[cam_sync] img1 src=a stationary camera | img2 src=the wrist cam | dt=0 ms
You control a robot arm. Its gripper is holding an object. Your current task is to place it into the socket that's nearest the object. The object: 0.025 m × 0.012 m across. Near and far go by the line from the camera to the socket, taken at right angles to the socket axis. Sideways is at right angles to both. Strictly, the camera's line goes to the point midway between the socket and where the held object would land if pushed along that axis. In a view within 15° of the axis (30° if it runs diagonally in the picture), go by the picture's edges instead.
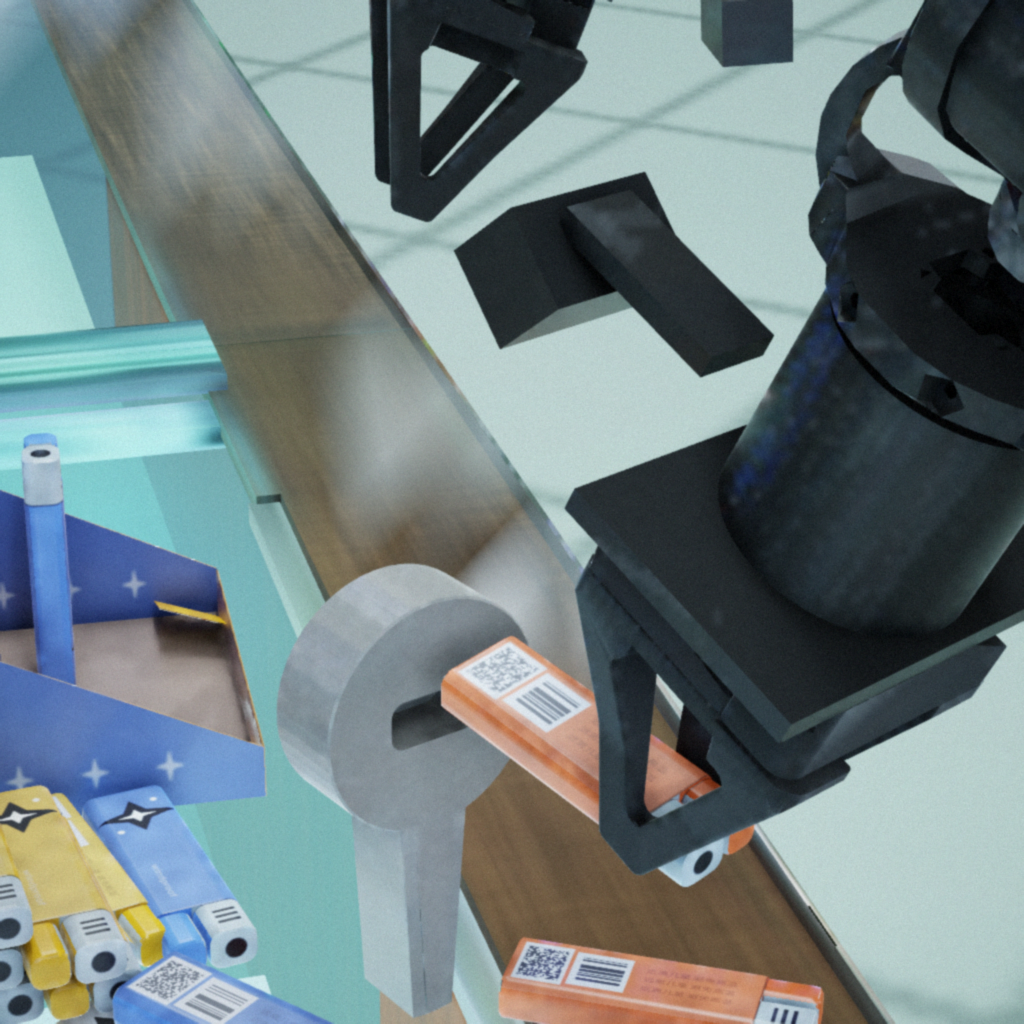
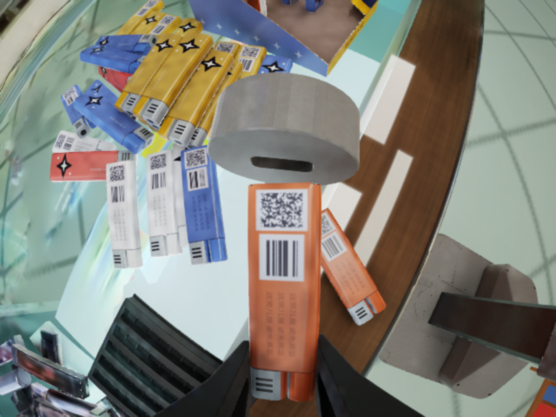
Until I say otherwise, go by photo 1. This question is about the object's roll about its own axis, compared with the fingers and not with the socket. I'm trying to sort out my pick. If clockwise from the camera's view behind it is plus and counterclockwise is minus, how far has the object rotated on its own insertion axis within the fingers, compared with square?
-10°

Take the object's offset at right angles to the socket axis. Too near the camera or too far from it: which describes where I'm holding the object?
Too near the camera.

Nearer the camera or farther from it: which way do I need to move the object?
Farther from it.

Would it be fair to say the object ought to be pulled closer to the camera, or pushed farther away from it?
pushed

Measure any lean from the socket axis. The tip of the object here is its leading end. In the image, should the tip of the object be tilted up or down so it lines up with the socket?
down

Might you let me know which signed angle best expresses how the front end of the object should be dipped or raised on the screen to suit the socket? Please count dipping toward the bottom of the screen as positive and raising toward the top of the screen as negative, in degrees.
+3°

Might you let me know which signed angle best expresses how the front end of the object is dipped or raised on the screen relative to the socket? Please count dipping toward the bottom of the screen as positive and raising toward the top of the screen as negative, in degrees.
-3°

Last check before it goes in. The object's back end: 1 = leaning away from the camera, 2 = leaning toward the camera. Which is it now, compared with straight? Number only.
1

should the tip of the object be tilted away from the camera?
yes

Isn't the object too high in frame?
Yes

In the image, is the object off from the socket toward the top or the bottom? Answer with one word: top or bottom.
top

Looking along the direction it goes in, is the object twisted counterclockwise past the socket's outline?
Yes.

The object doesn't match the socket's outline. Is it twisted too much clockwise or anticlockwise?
anticlockwise

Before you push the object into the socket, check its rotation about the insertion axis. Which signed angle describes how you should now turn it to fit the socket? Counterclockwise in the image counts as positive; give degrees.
-8°
